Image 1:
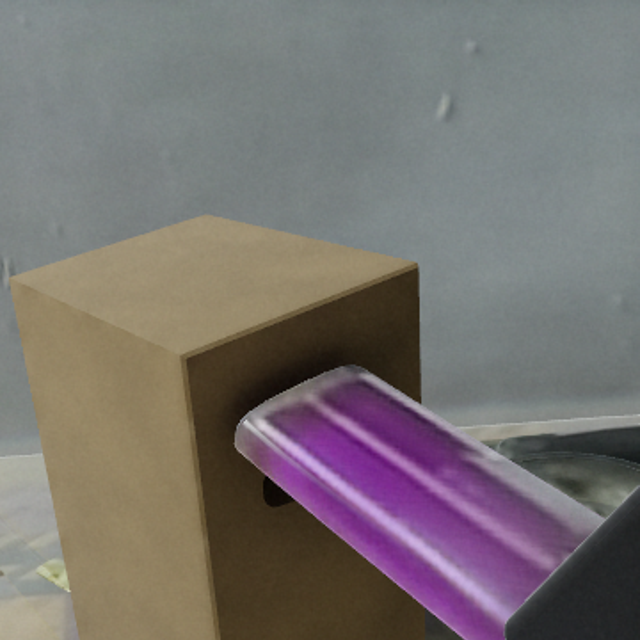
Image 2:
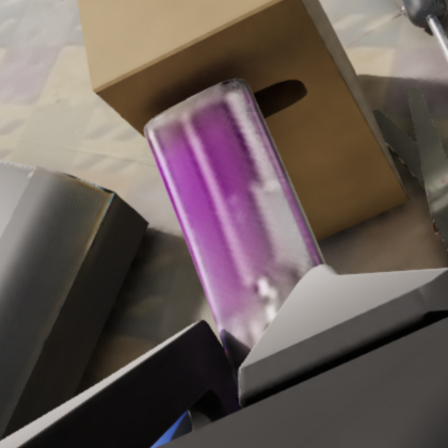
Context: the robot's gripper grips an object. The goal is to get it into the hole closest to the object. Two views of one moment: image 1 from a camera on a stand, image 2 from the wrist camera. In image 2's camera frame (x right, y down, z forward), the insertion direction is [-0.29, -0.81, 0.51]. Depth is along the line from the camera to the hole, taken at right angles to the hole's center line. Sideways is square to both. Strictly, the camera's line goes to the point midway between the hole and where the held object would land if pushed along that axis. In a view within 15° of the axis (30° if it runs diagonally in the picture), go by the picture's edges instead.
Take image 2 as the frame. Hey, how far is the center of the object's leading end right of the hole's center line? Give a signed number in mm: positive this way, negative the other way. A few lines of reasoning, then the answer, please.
Leading end at (193, 104), hole at (253, 109)
Gap along the axis ≈ 3.7 mm
Pushed straight in, it lands at (190, 90)
Its miss has a component of 55.1 px left
Scale that way ≈ 4.79 px/mm
Offset = 55.1 / 4.79 = 11.5 mm
=> -11.5

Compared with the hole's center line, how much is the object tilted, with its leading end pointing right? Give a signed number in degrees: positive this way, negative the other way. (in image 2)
-5

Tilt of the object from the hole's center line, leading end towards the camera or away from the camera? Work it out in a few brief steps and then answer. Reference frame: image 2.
If it were straight, the object would be seen about 49° from end-on
It's seen about 62° from end-on
Its tail end leans 62 - 49 = 13° away from the camera, so its leading end points towards the camera
=> towards

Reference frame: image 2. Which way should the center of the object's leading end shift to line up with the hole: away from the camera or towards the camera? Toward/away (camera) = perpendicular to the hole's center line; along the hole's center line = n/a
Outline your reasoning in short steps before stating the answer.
Image 2: leading end at (193, 104), hole at (253, 109)
Image 1: leading end at (296, 402), hole at (326, 458)
Let g be the gap along the axis, d the offset away from image 2's camera, and s the offset to the right in image 2
s ≈ -11.5 mm
In image 2 it looks -4.4 mm out along the axis: 0.78 g + 0.63 d + 0.03 s = -4.4
In image 1 it looks -5.0 mm across the axis (down is positive): 0.91 d - 0.42 s = -5.0
Solving: g = 3.5 mm, d = -10.8 mm
=> away
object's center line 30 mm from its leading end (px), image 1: (477, 534)
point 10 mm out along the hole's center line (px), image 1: (377, 483)
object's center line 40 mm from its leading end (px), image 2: (263, 286)
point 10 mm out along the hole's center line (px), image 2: (264, 144)
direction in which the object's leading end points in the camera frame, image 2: [-0.38, -0.88, 0.29]
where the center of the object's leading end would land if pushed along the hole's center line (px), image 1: (278, 394)

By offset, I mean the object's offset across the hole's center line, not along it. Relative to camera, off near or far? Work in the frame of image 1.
Near

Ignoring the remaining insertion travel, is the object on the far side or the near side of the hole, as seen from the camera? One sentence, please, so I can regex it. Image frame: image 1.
It is on the near side.
